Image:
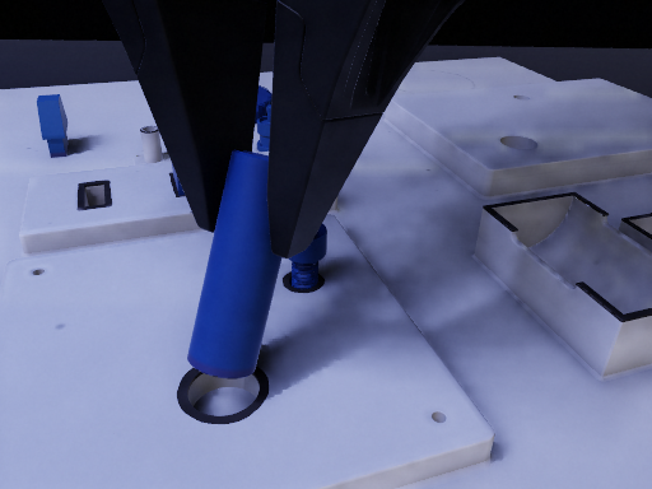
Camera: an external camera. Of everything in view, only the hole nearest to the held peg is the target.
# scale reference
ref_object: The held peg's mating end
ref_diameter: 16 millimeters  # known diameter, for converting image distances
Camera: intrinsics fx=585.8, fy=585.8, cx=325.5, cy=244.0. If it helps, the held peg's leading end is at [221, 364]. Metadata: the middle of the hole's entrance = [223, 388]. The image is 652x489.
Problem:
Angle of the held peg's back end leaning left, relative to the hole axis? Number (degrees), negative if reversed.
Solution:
-16
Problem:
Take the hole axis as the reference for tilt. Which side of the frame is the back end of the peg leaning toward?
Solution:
Right
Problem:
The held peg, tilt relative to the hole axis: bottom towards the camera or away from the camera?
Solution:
Towards
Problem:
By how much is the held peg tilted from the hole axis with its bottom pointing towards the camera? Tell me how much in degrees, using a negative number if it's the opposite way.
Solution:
19
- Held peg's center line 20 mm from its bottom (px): [239, 283]
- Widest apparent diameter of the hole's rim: 73 px
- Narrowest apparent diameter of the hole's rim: 51 px
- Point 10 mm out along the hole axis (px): [221, 357]
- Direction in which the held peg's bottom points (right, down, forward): [-0.24, 0.96, 0.16]
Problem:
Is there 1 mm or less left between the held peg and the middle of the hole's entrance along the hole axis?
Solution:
No
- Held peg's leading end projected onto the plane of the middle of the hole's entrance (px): [223, 389]
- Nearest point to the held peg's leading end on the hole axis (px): [221, 363]
